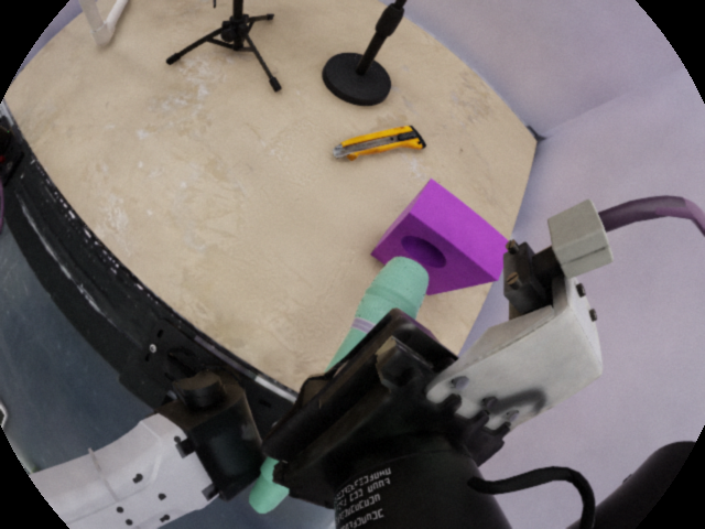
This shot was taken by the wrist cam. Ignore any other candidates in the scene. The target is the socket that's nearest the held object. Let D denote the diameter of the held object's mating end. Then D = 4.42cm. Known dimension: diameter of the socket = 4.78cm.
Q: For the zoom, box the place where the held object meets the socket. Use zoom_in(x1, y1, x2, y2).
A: zoom_in(370, 180, 510, 320)
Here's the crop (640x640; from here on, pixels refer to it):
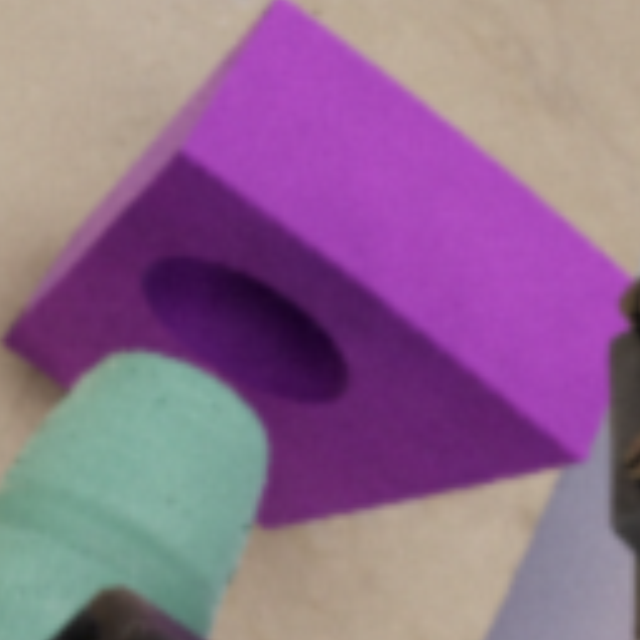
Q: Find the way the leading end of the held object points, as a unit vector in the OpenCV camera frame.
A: [0.52, -0.78, 0.36]
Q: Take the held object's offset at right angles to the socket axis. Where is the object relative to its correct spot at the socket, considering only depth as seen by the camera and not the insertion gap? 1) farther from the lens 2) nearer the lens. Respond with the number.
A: 2
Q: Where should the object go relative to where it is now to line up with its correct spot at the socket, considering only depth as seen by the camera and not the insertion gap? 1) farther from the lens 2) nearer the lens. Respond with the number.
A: 1
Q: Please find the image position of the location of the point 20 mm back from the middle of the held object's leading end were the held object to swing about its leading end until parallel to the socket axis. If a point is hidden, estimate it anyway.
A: (133, 493)
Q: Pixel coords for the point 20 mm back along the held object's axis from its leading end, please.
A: (138, 491)
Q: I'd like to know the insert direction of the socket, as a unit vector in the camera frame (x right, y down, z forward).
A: [0.55, -0.80, 0.24]
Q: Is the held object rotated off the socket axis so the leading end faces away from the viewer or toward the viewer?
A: away
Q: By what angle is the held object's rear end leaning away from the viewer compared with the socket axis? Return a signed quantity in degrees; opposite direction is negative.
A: -6.9
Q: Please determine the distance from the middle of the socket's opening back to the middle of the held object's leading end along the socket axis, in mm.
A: 24.6 mm
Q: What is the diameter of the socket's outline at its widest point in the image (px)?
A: 236 px
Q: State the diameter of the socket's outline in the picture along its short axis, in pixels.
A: 97 px
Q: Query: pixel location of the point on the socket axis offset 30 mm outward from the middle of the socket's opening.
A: (171, 455)
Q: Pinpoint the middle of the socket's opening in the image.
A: (243, 333)
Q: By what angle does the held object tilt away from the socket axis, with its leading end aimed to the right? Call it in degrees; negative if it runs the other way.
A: -2.1
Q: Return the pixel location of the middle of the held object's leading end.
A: (187, 403)
